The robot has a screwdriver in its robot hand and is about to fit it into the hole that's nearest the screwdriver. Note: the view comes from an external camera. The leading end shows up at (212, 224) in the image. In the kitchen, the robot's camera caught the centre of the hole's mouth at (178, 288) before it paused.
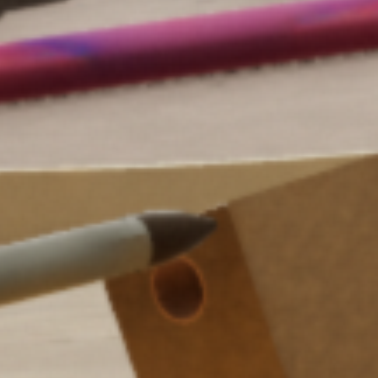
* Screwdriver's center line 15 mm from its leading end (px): (92, 254)
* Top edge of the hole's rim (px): (168, 258)
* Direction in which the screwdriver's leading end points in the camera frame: [0.66, -0.10, 0.74]
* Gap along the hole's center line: 2.2 mm
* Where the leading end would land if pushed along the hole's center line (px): (227, 219)

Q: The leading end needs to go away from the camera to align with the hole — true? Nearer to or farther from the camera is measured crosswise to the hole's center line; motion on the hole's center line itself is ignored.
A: Yes

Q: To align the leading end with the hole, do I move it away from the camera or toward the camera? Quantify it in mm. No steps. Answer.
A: Away, 8.1 mm

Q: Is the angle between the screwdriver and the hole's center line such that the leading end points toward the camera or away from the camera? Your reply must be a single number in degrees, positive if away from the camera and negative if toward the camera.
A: -5.0

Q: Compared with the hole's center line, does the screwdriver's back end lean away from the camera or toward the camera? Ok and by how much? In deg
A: Away, 5.0°

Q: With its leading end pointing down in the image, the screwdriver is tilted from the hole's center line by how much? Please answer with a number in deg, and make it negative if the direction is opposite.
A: 2.9

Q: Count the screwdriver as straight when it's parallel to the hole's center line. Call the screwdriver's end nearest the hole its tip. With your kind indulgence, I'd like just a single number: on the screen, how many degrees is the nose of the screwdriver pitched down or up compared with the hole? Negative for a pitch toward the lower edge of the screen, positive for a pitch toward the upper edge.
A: -2.9°
